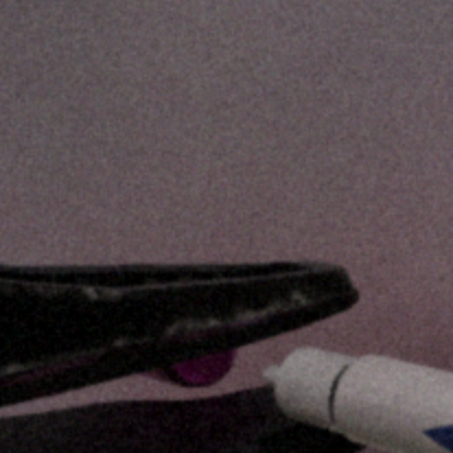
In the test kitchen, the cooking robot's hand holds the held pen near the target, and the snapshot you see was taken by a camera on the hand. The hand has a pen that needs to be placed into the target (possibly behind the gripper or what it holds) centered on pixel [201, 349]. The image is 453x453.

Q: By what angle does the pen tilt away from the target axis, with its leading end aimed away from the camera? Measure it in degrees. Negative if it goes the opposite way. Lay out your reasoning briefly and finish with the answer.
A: Leading end at [266, 373]
20 mm back along its center line: [407, 410]
If it were straight, that would be at [375, 397]
The difference has a component of 36.9 px farther from the camera
At about 8.22 px/mm, that's 36.9 / 8.22 = 4.5 mm
Its rear end leans asin(4.5 / 20) = 13° that way, so its leading end points closer to the camera
Answer: -13
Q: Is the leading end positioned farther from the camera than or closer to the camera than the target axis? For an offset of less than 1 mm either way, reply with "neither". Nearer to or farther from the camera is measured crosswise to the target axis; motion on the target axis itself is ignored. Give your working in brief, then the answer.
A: Leading end at [266, 373], target at [201, 349]
Gap along the axis ≈ 29.7 mm
Pushed straight in, it lands at [141, 347]
Its miss has a component of 59.1 px closer to the camera
Scale that way ≈ 7.53 px/mm
Offset = 59.1 / 7.53 = 7.8 mm
Answer: Closer
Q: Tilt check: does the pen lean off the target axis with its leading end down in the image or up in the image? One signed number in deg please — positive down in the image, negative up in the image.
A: -2
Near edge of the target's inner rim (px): [169, 343]
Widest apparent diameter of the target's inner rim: 66 px
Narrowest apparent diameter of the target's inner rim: 63 px
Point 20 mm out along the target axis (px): [283, 366]
